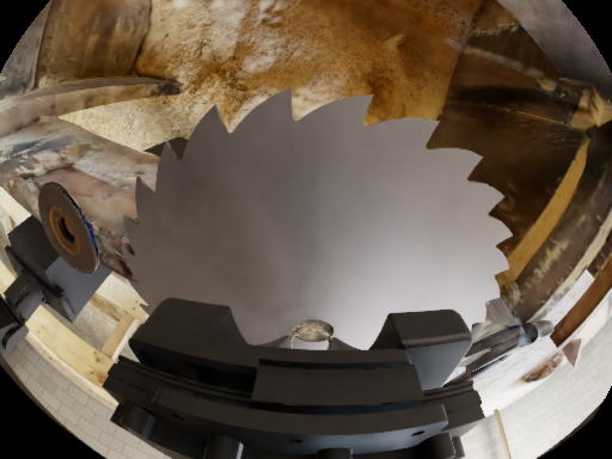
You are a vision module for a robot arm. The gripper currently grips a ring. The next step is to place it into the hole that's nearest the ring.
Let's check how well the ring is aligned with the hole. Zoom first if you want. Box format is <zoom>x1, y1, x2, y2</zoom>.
<zoom>260, 260, 380, 380</zoom>
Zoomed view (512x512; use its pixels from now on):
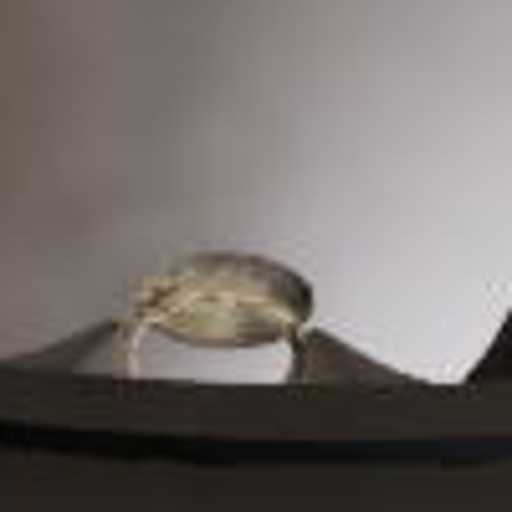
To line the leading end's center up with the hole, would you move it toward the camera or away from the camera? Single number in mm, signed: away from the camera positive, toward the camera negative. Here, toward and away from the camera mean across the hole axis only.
+3.2
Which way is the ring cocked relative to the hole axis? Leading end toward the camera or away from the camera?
away
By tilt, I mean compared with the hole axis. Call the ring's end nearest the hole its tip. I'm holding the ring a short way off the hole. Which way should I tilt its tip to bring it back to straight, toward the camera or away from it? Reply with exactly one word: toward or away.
toward
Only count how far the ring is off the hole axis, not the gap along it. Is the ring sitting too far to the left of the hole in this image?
Yes
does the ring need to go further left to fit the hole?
no
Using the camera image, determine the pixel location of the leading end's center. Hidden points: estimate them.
(213, 353)
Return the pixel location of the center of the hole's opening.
(225, 304)
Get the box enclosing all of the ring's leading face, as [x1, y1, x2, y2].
[119, 279, 308, 420]
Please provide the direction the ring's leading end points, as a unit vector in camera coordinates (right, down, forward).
[0.05, -0.20, 0.98]
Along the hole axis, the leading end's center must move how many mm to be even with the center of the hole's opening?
12.1 mm
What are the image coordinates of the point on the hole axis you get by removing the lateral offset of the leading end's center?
(223, 363)
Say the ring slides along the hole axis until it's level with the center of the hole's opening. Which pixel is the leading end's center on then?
(216, 294)
